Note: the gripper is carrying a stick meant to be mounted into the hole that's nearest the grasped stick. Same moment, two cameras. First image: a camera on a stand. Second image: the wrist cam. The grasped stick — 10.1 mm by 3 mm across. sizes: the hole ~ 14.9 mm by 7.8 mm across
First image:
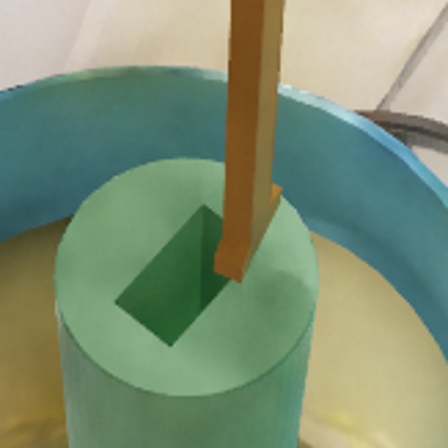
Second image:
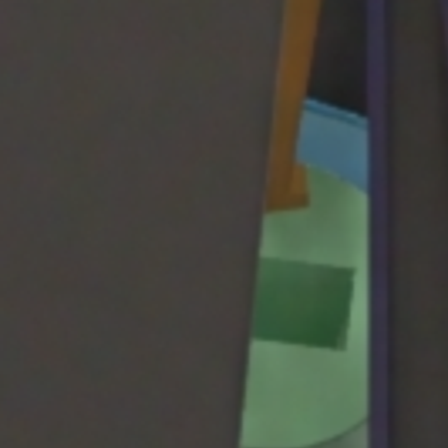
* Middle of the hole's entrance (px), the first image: (186, 274)
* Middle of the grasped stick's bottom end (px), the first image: (247, 237)
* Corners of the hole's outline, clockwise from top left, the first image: (203, 203), (261, 246), (170, 347), (112, 303)
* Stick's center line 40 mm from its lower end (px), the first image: (259, 34)
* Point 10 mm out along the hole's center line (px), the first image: (187, 233)
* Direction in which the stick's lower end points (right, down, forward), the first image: [-0.03, 0.44, 0.90]
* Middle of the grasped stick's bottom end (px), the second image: (252, 198)
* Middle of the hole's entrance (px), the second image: (271, 299)
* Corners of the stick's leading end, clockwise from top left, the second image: (195, 189), (304, 176), (309, 208), (199, 221)
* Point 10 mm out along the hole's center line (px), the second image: (277, 264)
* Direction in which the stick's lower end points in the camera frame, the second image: [-0.04, 0.55, 0.83]
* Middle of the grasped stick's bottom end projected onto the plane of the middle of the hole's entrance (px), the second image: (247, 240)
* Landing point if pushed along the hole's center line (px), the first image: (243, 283)
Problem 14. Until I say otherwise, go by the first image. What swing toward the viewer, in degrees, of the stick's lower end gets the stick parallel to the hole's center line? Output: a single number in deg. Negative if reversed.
-0.4
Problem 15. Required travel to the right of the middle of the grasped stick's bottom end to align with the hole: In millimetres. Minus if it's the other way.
-6.0
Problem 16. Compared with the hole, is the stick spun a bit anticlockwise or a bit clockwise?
anticlockwise
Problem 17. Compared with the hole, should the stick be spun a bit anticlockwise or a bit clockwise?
clockwise
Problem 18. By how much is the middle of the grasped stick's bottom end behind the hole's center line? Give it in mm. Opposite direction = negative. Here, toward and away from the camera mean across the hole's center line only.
-0.8
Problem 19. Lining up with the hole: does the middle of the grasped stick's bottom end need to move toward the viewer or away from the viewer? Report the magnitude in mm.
Away, 0.8 mm
